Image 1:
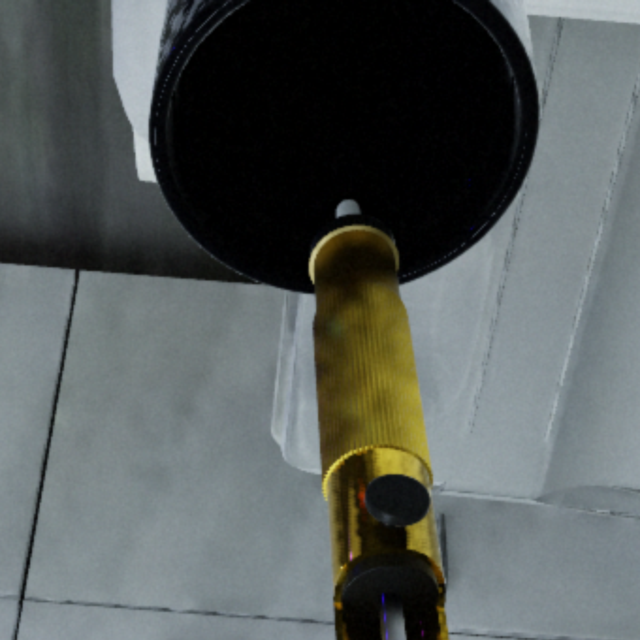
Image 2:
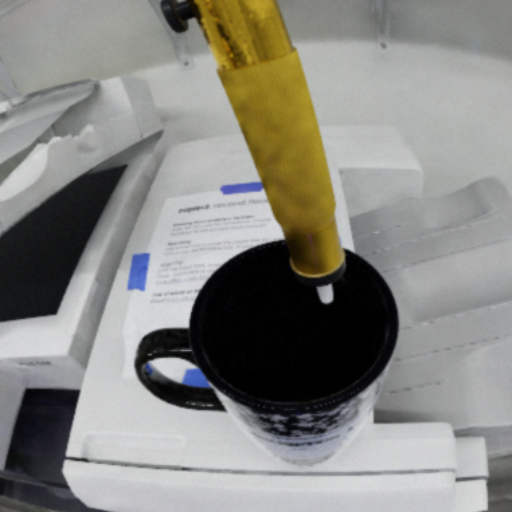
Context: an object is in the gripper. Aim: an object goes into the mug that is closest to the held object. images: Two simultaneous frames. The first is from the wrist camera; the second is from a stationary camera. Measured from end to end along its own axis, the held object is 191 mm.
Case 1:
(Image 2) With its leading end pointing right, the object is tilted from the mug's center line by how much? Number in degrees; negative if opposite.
8

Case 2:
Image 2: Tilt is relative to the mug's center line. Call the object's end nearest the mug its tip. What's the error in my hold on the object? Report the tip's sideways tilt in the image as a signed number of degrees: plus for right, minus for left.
8°
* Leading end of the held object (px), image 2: (327, 298)

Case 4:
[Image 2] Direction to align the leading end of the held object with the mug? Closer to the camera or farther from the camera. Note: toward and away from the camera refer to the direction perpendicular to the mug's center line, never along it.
Closer
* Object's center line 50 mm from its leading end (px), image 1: (361, 336)
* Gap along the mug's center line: 1.6 mm
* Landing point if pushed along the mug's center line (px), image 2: (327, 301)
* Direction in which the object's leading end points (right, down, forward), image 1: [0.03, -0.75, 0.66]
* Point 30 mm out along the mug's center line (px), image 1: (338, 237)

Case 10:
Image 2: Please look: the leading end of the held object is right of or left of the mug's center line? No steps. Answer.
Right
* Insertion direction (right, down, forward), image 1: [0.08, -0.83, 0.55]
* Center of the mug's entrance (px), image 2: (291, 310)
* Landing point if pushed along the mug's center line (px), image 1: (348, 205)
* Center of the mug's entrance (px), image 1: (339, 150)
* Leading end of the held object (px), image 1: (347, 209)

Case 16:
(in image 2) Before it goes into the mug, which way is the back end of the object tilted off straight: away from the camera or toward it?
The back end is tilted 2° away from the camera.

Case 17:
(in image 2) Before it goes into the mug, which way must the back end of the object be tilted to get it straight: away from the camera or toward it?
The back end must be tilted 2° toward the camera.

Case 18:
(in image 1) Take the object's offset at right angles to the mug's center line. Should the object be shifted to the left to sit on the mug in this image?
Yes
